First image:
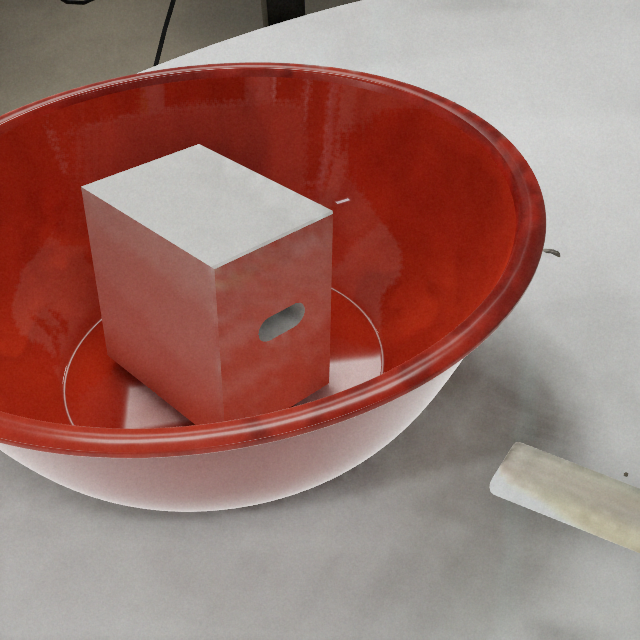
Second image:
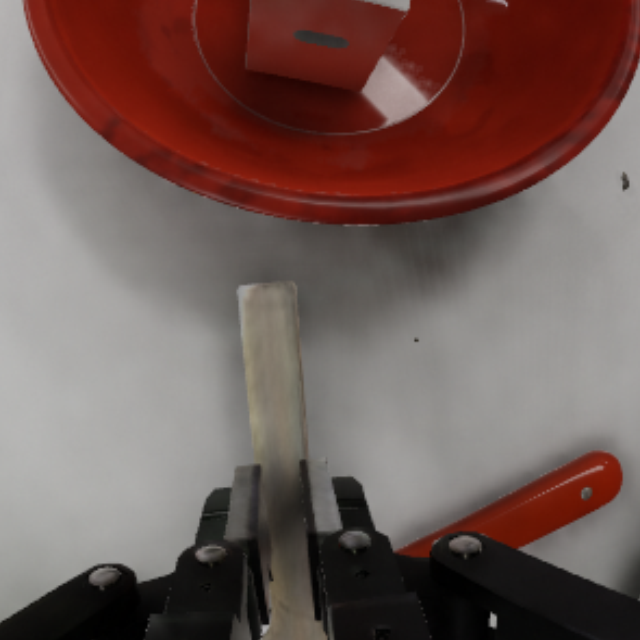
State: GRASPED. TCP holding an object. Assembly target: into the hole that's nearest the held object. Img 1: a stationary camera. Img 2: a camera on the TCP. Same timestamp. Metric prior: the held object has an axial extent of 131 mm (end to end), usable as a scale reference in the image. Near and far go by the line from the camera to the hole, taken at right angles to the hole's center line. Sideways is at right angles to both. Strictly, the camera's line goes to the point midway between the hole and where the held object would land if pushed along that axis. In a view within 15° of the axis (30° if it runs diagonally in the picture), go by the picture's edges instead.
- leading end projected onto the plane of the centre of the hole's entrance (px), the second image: [311, 34]
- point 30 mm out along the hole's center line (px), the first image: [374, 380]
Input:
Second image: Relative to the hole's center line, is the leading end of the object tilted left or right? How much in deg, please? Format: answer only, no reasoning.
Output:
left, 14.5 degrees
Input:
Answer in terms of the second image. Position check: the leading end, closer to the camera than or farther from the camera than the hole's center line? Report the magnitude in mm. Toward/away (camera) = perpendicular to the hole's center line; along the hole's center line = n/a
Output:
closer, 1.6 mm
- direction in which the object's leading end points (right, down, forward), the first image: [-0.85, -0.30, 0.42]
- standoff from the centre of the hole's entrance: 65.7 mm
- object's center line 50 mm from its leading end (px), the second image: [285, 492]
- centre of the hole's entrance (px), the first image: [282, 322]
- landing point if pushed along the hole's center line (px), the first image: [273, 321]
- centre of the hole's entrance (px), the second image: [321, 39]
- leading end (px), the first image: [501, 465]
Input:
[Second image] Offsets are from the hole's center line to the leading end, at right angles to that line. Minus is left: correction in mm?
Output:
2.6 mm
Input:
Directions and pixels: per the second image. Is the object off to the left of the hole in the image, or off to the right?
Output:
It's off to the left.
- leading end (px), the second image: [266, 283]
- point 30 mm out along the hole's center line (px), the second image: [301, 143]
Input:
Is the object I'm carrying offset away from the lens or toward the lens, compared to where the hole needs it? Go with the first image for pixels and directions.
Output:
It's offset toward the lens.
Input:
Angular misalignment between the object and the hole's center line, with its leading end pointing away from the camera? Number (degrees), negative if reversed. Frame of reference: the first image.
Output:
-9.4
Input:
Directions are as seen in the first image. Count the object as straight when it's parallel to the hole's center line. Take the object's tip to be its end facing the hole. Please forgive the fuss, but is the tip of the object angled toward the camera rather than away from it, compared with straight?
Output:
Yes
